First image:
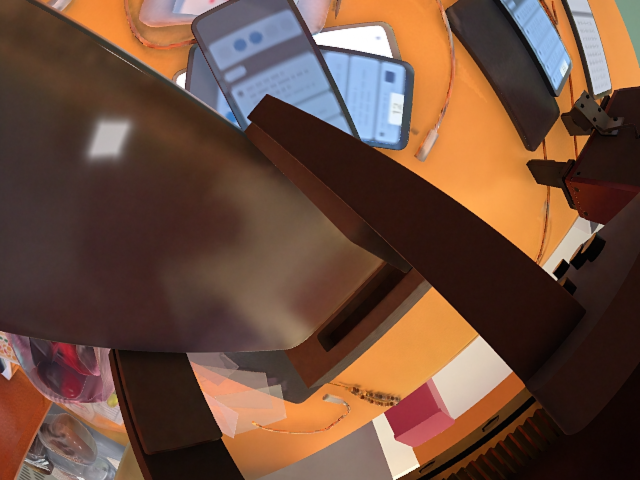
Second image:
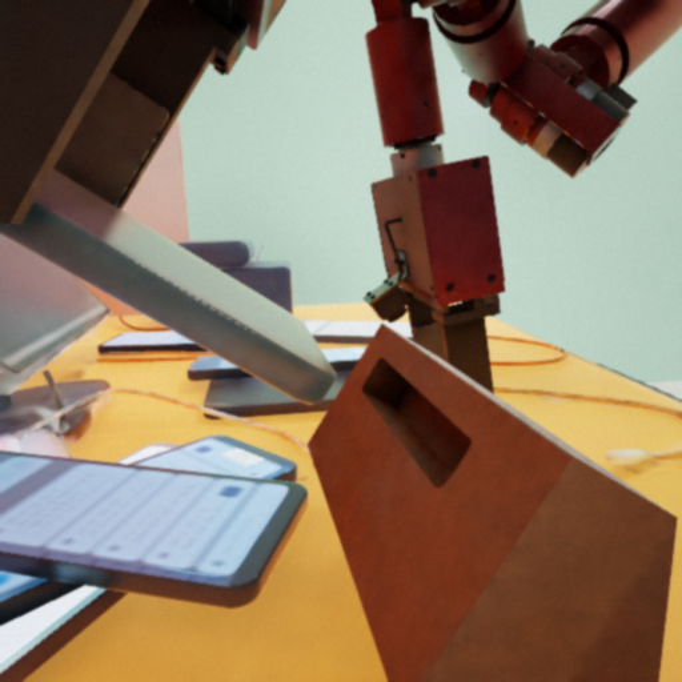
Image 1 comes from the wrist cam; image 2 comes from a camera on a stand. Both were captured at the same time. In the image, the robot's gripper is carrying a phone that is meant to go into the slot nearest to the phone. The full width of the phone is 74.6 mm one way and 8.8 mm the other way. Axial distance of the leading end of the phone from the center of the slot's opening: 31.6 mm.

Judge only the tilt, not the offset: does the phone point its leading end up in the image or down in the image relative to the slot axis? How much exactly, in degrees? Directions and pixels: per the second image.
1.3 degrees down

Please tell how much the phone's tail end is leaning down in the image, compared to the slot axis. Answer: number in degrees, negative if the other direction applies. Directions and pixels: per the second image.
-1.3
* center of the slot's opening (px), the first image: (363, 302)
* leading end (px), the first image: (338, 298)
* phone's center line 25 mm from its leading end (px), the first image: (311, 293)
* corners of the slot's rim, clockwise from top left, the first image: (401, 246), (418, 262), (327, 353), (315, 336)
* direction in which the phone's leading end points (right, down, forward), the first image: [0.52, 0.26, 0.81]
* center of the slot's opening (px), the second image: (403, 409)
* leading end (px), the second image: (311, 358)
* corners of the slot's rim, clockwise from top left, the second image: (380, 356), (473, 441), (439, 493), (360, 389)
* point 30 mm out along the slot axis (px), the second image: (316, 360)
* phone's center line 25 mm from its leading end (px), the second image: (233, 311)
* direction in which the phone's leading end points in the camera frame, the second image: [0.82, 0.50, 0.27]
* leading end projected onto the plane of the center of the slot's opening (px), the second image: (403, 409)
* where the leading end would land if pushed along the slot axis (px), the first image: (363, 302)
